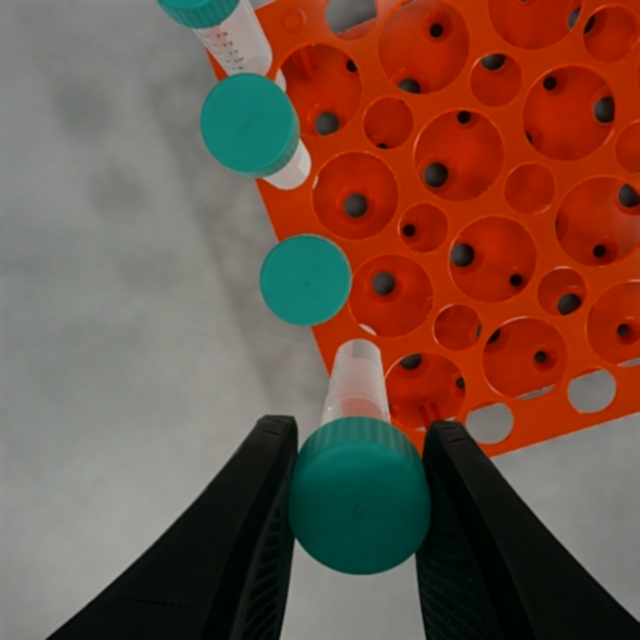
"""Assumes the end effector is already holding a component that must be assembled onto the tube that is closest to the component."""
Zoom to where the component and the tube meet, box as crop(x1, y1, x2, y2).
crop(200, 320, 510, 630)
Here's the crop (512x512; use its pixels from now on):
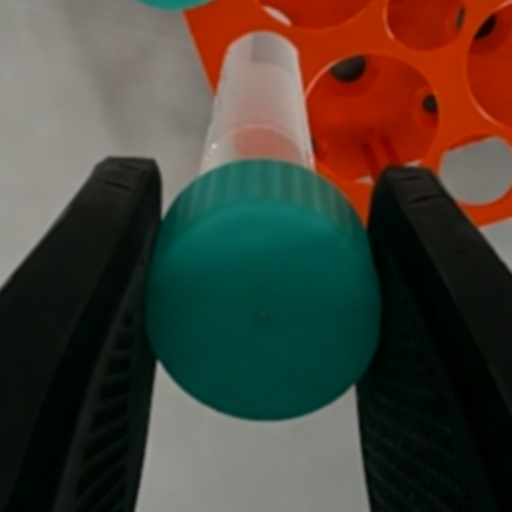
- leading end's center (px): (262, 260)
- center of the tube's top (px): (257, 175)
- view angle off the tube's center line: 21°
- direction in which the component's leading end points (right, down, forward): [0.08, -0.16, 0.98]
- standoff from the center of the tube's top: 38.1 mm
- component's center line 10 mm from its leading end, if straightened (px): (262, 313)
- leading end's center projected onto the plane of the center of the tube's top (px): (262, 137)
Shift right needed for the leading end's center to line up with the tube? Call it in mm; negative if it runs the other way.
-0.7
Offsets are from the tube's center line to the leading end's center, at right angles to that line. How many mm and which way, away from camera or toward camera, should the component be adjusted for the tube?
5.7 mm away from the camera.
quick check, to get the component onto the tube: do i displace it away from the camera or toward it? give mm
away from the camera, 5.7 mm
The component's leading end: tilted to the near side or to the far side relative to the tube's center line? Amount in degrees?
0°
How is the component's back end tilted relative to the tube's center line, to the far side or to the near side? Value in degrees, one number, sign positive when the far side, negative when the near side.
0
